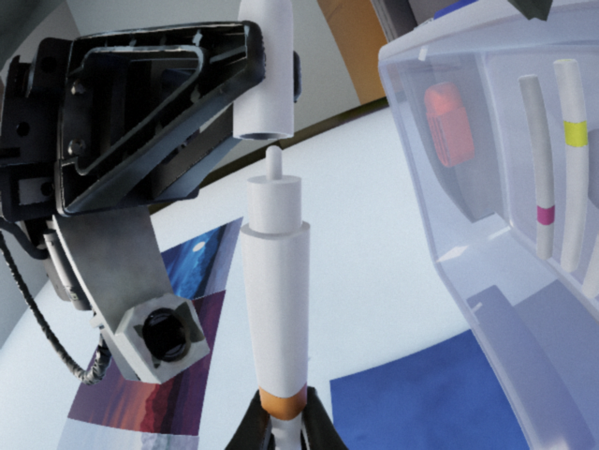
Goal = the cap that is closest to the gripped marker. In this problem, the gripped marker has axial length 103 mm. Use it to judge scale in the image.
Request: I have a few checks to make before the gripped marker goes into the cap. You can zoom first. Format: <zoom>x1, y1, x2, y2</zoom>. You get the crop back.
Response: <zoom>140, 40, 470, 370</zoom>
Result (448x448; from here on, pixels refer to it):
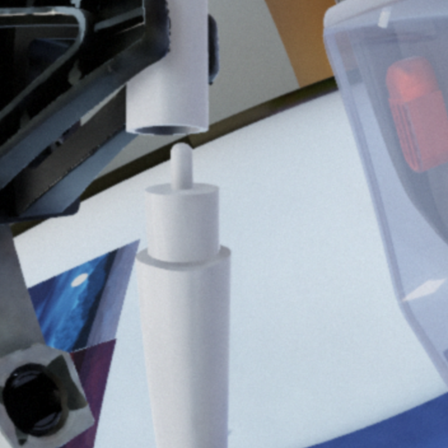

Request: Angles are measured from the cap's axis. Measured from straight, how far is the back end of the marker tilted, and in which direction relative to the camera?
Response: 9°, away from the camera

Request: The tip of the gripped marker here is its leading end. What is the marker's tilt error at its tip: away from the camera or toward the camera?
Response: The tip is off by 9° toward the camera.

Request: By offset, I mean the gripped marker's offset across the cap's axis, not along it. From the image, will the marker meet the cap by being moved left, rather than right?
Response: Yes

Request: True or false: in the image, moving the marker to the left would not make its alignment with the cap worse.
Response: True

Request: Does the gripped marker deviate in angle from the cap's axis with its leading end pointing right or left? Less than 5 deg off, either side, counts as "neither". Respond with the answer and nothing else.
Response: neither

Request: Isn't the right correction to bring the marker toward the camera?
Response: No

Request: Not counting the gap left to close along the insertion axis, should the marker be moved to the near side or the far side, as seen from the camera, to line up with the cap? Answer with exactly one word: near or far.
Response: far

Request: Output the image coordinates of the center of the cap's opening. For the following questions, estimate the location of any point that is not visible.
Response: (167, 130)

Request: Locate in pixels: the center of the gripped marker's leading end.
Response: (181, 142)

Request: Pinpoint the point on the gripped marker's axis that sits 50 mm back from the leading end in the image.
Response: (191, 426)

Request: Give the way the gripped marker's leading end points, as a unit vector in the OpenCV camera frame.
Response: [0.00, -0.94, -0.33]

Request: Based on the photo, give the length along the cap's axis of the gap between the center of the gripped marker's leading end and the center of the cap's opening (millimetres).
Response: 4 mm

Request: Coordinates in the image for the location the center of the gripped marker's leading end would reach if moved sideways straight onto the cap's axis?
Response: (167, 151)

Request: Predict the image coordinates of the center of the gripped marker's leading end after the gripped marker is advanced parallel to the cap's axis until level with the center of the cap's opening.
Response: (181, 116)
